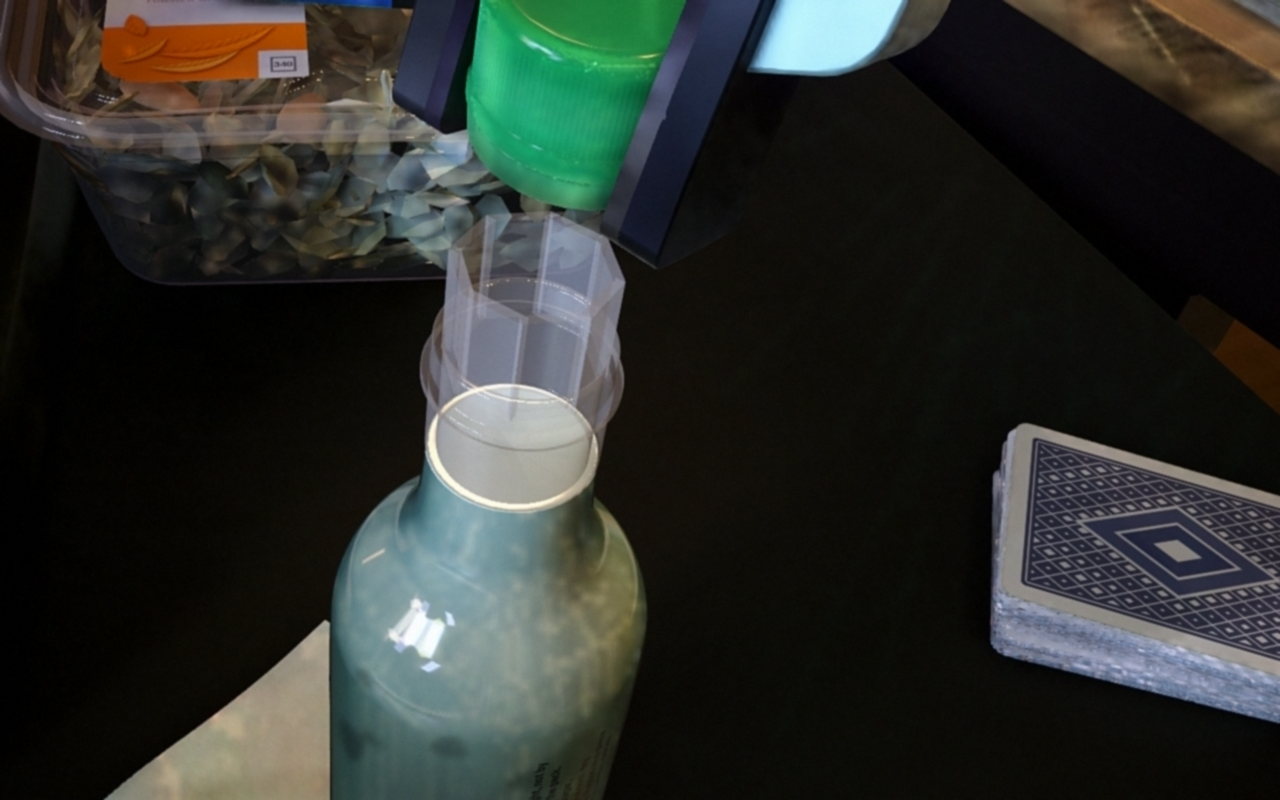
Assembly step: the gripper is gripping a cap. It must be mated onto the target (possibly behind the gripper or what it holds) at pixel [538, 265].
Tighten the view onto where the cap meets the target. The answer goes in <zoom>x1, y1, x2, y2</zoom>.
<zoom>300, 0, 880, 580</zoom>
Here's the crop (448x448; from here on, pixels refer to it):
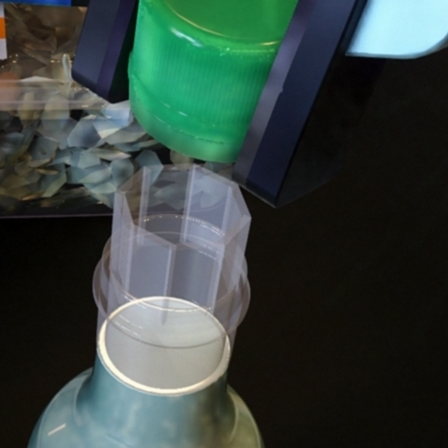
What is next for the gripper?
Swing the cap's tail end 5° away from the viewer, pivoting on its bottom. Move the cap 2.4 mm to the left and 7.3 mm toward the viewer. Then guide it straight on.
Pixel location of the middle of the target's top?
(184, 205)
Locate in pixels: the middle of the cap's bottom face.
(214, 104)
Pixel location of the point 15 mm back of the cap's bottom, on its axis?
(229, 20)
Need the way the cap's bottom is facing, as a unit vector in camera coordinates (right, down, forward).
[-0.18, 0.63, 0.76]
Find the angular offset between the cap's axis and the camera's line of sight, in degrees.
50°
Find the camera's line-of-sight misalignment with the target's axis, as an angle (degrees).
50°
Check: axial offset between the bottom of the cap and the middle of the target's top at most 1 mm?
No
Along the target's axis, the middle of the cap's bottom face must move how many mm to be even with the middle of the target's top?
13.7 mm
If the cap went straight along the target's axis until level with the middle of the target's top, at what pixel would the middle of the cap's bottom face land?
(203, 177)
